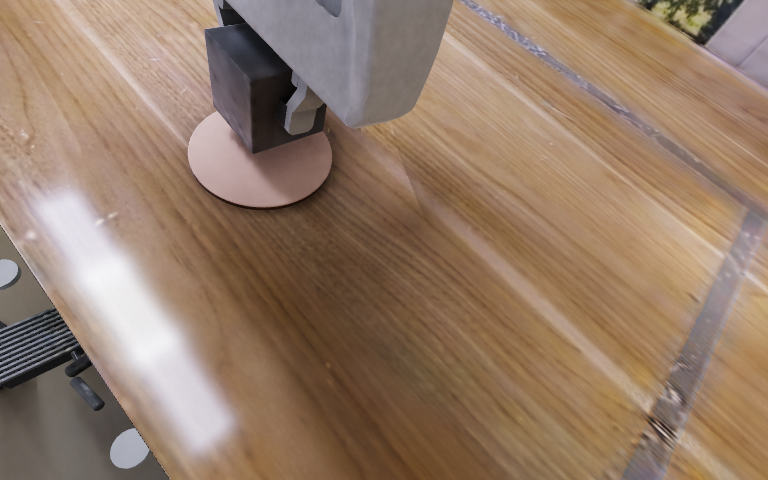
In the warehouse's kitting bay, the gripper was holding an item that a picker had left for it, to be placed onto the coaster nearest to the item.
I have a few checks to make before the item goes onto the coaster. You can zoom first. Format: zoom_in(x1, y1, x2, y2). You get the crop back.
zoom_in(140, 0, 380, 240)
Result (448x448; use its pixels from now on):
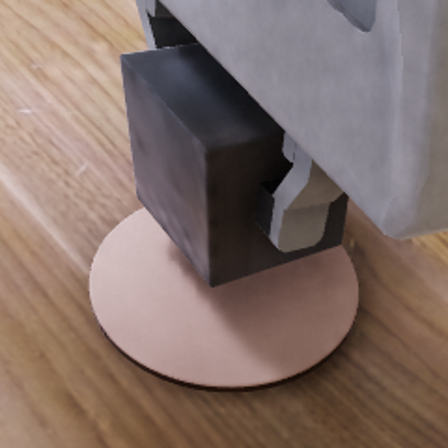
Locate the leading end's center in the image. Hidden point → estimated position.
[241, 222]
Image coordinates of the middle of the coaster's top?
[229, 279]
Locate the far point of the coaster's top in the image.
[226, 189]
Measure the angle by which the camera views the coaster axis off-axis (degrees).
42.7
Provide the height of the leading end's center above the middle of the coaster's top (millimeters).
16.1
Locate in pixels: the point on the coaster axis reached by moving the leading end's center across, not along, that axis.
[228, 249]
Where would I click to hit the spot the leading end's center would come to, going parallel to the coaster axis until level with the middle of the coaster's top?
[242, 253]
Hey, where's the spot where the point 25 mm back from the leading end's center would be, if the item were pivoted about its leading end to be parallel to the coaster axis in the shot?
[239, 167]
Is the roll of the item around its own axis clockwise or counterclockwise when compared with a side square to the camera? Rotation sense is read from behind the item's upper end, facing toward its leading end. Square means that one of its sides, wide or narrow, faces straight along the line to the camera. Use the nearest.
Counterclockwise
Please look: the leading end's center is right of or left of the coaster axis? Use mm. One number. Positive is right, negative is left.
5.2
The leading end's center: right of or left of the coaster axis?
Right
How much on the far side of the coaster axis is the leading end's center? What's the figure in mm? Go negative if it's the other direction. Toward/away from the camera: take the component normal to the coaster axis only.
13.7
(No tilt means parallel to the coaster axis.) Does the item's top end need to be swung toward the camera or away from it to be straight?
The top end needs to be swung toward the camera.
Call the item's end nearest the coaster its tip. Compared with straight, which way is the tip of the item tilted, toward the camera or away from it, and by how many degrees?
Toward the camera, 4.5°
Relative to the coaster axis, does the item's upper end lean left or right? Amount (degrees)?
2.1 degrees right
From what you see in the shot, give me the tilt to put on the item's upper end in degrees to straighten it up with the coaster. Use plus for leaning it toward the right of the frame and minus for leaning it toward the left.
-2.1°
